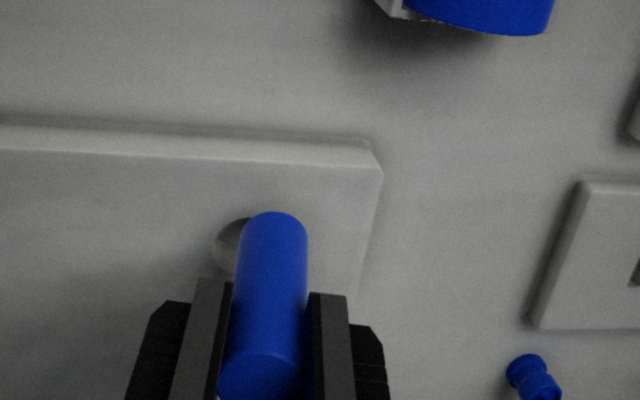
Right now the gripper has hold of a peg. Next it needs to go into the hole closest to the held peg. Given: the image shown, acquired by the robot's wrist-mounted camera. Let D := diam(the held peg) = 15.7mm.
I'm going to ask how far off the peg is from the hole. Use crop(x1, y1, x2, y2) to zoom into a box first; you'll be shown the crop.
crop(120, 20, 500, 400)
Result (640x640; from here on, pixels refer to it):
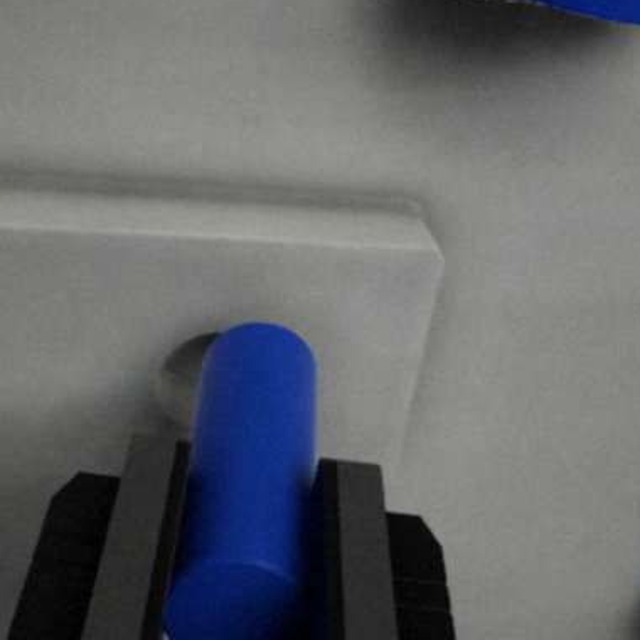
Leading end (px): (259, 370)
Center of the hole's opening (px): (214, 382)
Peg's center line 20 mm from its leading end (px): (251, 455)
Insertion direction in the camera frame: [-0.22, -0.50, 0.84]
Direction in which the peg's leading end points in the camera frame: [0.00, -0.48, 0.88]

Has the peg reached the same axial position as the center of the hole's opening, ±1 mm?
No
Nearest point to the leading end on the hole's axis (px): (226, 428)
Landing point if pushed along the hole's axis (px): (246, 327)

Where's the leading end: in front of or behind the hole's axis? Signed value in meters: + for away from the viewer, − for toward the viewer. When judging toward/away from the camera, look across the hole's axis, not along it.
-0.0079

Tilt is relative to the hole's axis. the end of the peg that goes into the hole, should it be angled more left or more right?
left

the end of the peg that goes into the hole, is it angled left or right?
right

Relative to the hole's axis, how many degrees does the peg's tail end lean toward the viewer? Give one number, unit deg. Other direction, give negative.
+5

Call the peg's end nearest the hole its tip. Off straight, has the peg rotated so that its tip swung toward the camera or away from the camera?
Away from the camera
